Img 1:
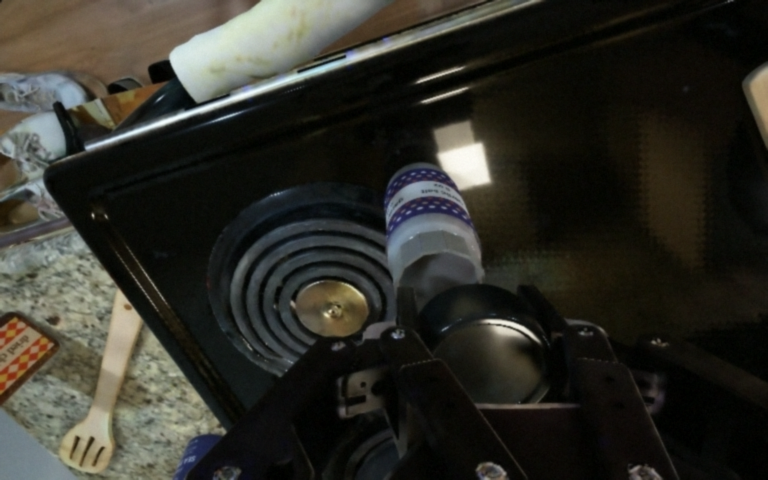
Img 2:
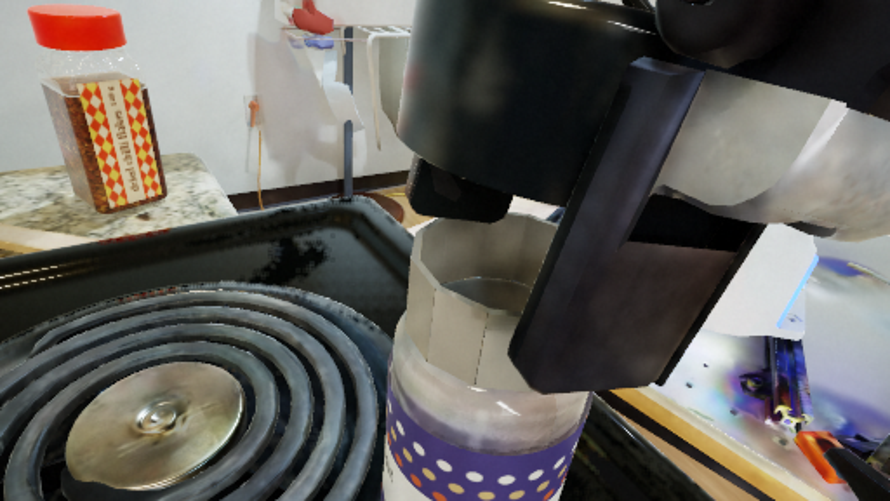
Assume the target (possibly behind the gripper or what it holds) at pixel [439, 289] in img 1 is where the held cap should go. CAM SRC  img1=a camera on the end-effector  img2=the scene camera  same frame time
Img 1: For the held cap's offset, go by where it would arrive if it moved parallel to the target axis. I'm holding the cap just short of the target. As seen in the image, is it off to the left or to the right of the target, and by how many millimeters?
To the right, 8 mm
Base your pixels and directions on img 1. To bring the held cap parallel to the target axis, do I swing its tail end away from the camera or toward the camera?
Away
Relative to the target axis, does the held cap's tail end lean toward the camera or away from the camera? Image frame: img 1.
Toward
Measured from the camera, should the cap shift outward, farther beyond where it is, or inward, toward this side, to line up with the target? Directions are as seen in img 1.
Inward
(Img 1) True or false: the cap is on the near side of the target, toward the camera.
False
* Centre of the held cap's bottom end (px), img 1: (472, 334)
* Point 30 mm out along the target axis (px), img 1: (450, 338)
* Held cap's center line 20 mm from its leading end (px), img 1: (484, 370)
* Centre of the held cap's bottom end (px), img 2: (540, 159)
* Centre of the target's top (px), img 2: (511, 255)
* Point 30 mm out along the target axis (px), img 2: (543, 98)
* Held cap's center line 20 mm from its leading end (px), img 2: (584, 15)
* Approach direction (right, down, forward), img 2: [-0.10, 0.85, 0.52]
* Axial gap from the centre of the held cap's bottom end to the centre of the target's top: 23 mm
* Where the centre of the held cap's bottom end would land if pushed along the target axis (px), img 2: (513, 285)
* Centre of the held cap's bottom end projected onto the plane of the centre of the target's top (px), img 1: (462, 297)
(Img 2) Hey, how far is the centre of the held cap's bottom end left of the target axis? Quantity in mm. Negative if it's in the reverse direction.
-1
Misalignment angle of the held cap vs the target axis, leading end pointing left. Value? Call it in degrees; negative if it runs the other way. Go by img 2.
4.8
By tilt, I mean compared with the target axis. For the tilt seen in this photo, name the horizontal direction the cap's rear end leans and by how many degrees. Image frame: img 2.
Right, 4.8°
